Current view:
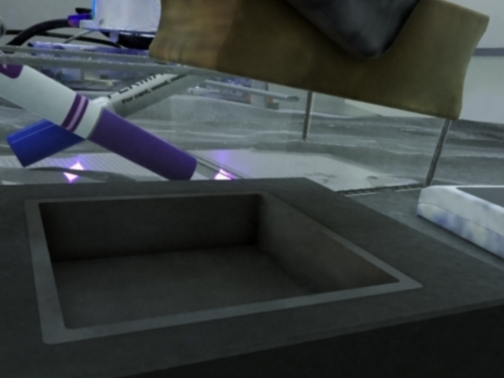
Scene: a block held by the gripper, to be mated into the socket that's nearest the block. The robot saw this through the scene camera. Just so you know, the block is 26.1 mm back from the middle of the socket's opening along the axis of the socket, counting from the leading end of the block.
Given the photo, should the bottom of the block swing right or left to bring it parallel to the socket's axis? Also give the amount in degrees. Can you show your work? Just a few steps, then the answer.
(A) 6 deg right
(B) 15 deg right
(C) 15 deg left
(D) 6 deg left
Bottom at (286, 86)
10 mm back along its center line: (297, 35)
If it were straight, that would be at (292, 34)
The difference has a component of 5.5 px right
At about 4.99 px/mm, that's 5.5 / 4.99 = 1.1 mm
Its upper end leans asin(1.1 / 10) = 6° that way, so its bottom points left
Answer: A
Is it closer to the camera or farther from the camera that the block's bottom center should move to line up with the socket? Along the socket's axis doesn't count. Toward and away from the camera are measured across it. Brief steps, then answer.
Bottom at (286, 86), socket at (197, 237)
Gap along the axis ≈ 26.1 mm
Pushed straight in, it lands at (274, 207)
Its miss has a component of 35.4 px farther from the camera
Scale that way ≈ 1.53 px/mm
Offset = 35.4 / 1.53 = 23.1 mm
Answer: closer
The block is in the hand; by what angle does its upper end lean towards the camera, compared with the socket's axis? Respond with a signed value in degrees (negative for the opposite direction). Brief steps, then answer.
If it were straight, the block would be seen about 87° from end-on
It's seen about 90° from end-on
Its upper end leans 90 - 87 = 3° farther from the camera, so its bottom points closer to the camera
Answer: -3
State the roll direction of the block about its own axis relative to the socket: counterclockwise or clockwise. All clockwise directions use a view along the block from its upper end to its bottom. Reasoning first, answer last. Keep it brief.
Across its bottom, its midline runs from (173, 63) to (379, 105)
Matched to the socket, that would run from (175, 63) to (376, 105)
So it's rolled about 3° clockwise
Answer: clockwise
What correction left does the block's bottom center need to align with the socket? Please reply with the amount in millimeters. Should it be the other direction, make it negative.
+14.9
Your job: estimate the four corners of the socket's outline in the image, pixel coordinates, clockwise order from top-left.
(37, 202), (260, 193), (402, 281), (65, 330)
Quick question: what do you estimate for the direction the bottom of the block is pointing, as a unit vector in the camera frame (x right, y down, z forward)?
[-0.19, 0.93, 0.30]
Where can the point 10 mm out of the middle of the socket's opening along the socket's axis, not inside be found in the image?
(200, 183)
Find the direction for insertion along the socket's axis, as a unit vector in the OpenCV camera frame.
[-0.08, 0.93, 0.35]
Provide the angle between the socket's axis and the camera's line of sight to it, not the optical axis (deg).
70
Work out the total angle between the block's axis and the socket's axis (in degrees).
7
